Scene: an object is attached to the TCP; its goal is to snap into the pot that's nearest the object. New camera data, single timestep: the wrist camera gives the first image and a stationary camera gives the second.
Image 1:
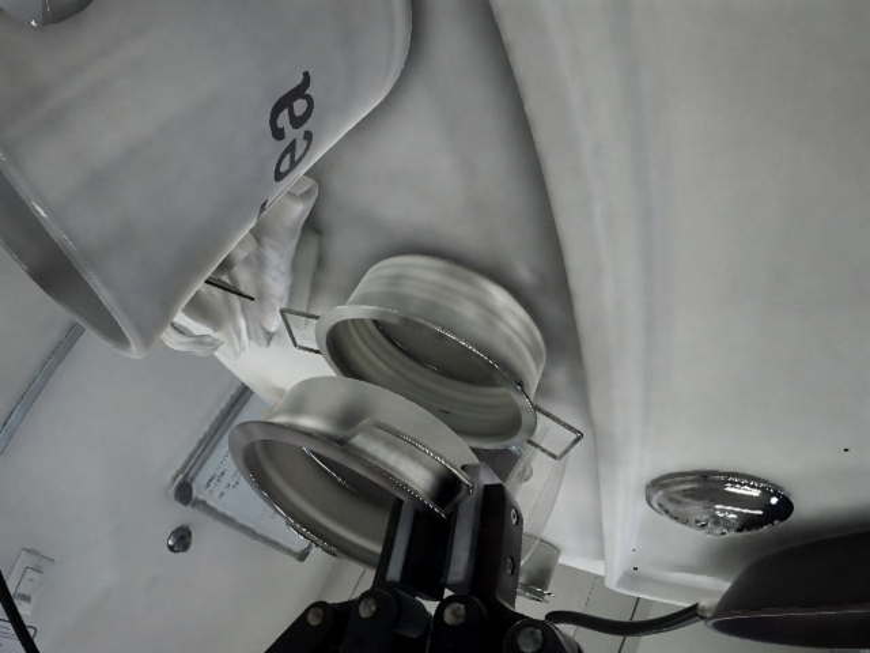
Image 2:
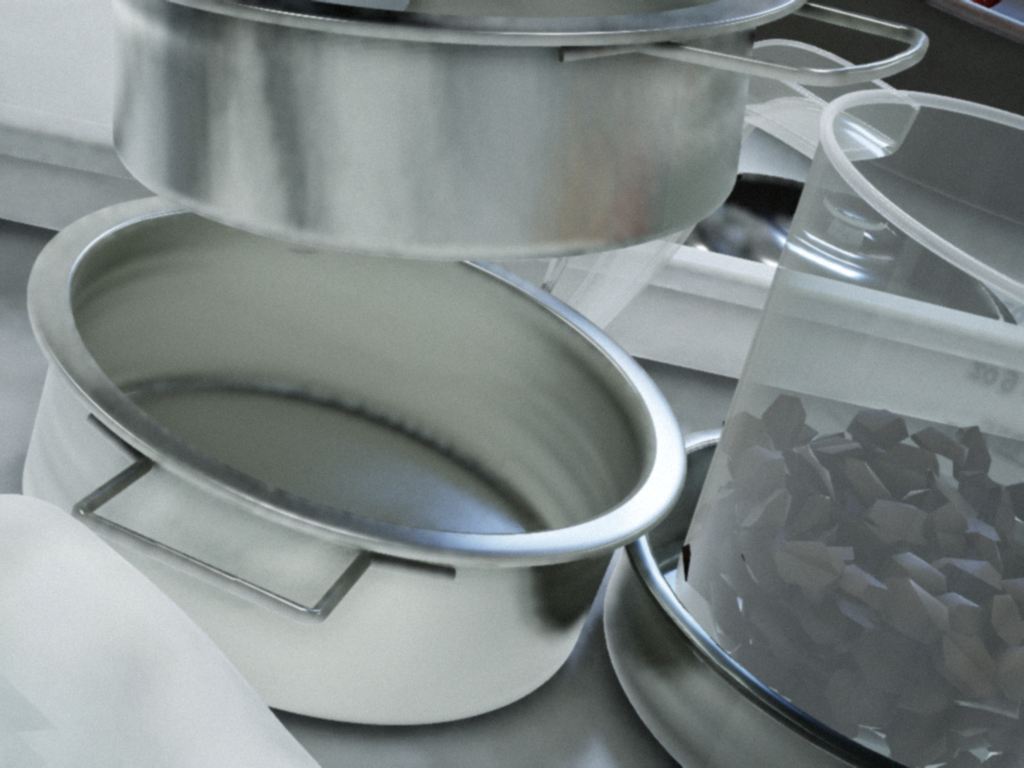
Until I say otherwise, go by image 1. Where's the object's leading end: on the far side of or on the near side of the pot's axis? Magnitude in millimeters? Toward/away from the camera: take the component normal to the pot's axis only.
1 mm to the near side

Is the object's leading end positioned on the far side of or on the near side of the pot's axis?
Near side

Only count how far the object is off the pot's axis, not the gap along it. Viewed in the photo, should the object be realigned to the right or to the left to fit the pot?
Right

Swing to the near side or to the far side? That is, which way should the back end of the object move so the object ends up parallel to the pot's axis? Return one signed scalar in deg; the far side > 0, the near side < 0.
15

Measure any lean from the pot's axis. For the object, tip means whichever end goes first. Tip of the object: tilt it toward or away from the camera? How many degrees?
Toward, 15°

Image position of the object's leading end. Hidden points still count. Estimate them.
[382, 456]

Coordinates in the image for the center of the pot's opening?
[418, 390]

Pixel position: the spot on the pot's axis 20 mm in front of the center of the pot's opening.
[397, 432]

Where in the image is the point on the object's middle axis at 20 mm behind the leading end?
[357, 498]

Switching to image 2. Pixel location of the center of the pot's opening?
[370, 352]

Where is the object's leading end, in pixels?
[427, 159]

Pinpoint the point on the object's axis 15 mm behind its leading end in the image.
[433, 52]

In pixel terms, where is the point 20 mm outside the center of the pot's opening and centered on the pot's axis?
[410, 232]

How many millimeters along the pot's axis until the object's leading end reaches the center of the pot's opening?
31 mm

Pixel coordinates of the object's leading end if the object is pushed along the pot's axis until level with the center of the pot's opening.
[363, 351]

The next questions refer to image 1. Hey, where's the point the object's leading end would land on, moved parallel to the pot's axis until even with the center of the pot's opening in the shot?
[417, 388]
